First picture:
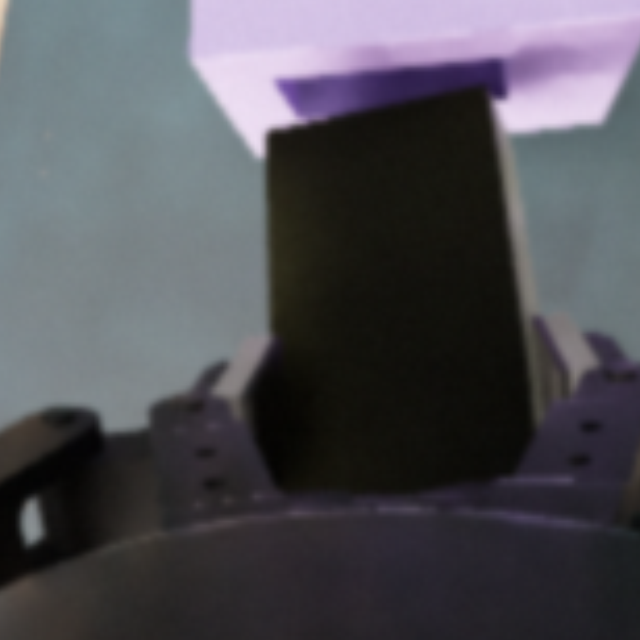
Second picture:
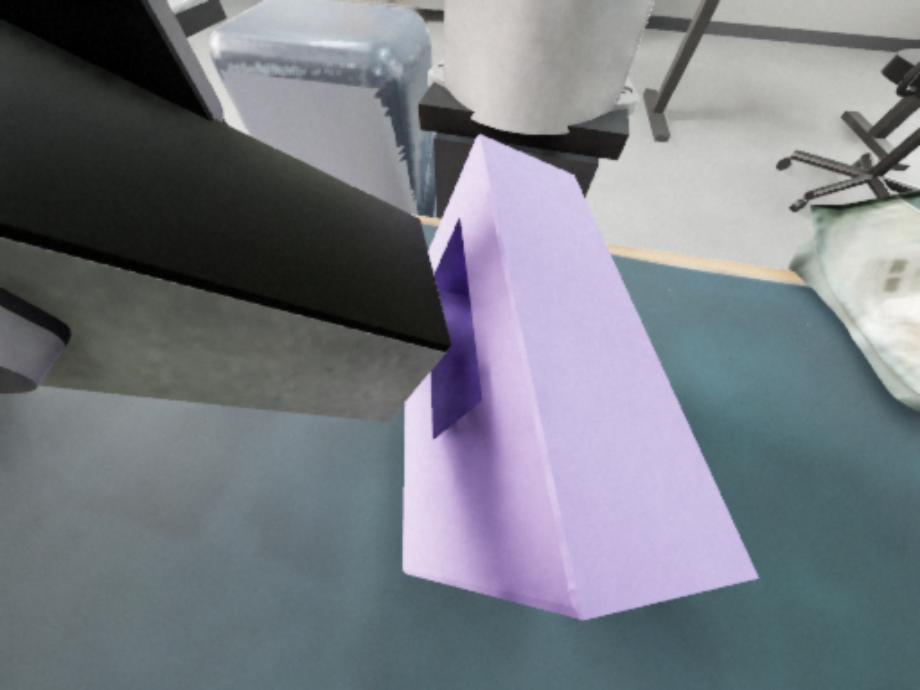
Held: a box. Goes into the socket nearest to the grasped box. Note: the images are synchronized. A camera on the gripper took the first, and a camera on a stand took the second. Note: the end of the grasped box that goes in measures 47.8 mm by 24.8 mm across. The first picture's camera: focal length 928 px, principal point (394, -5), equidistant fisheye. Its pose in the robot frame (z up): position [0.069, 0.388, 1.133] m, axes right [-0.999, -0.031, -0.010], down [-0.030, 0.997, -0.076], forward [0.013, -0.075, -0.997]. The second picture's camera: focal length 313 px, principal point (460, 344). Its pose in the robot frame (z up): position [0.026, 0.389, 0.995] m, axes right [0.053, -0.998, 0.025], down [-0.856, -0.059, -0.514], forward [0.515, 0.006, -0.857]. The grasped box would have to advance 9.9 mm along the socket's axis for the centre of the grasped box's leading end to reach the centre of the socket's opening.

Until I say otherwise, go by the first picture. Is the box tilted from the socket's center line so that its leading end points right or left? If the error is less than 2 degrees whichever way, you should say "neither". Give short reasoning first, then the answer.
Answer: Leading end at (391, 133)
50 mm back along its center line: (408, 362)
If it were straight, that would be at (412, 369)
The difference has a component of 4.0 px left
At about 5.16 px/mm, that's 4.0 / 5.16 = 0.8 mm
Its back end leans asin(0.8 / 50) = 1° that way, so its leading end points right
Answer: neither
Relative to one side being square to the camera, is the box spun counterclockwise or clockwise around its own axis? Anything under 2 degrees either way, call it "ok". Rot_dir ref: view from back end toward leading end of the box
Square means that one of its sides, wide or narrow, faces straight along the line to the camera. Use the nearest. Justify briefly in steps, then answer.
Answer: Across its leading end, its midline runs from (288, 154) to (500, 110)
Square to the camera, that would run from (280, 140) to (502, 125)
So it's rolled about 16° counterclockwise
Answer: counterclockwise
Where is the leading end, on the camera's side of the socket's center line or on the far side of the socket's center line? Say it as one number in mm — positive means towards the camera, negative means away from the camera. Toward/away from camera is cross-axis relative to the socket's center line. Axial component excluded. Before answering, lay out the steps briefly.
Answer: The first picture: leading end at (391, 133), socket at (397, 90)
The second picture: leading end at (408, 308), socket at (446, 324)
Let g be the gap along the axis, d the offset away from the first picture's camera, and s the offset to the right in the first picture
s ≈ -2.1 mm
In the first picture it looks 9.0 mm out along the axis: 0.94 g + 0.34 d = 9.0
In the second picture it looks -2.2 mm across the axis (down is positive): 0.59 d + 0.81 s = -2.2
Solving: g = 9.9 mm, d = -0.8 mm
Answer: 0.8
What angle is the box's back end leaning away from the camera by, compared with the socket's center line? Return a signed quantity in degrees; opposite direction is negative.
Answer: -11
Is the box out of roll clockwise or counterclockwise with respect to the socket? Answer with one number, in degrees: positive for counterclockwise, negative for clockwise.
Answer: 14
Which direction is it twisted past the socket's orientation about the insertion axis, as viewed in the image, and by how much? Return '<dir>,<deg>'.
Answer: counterclockwise,14
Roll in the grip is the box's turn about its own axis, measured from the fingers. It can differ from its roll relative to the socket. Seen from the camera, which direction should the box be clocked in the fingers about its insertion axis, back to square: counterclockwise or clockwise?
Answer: clockwise
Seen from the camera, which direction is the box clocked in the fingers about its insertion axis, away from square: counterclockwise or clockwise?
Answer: counterclockwise
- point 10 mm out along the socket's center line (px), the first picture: (401, 134)
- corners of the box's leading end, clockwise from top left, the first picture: (264, 129), (487, 82), (511, 136), (309, 176)
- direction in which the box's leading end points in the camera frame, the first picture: [-0.07, -0.80, 0.59]
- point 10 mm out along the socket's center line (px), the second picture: (407, 317)
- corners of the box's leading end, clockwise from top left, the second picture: (420, 218), (452, 347), (393, 423), (385, 288)
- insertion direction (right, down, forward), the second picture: [0.92, 0.14, 0.37]
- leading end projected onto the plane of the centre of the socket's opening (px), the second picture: (447, 316)
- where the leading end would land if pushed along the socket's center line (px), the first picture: (387, 90)
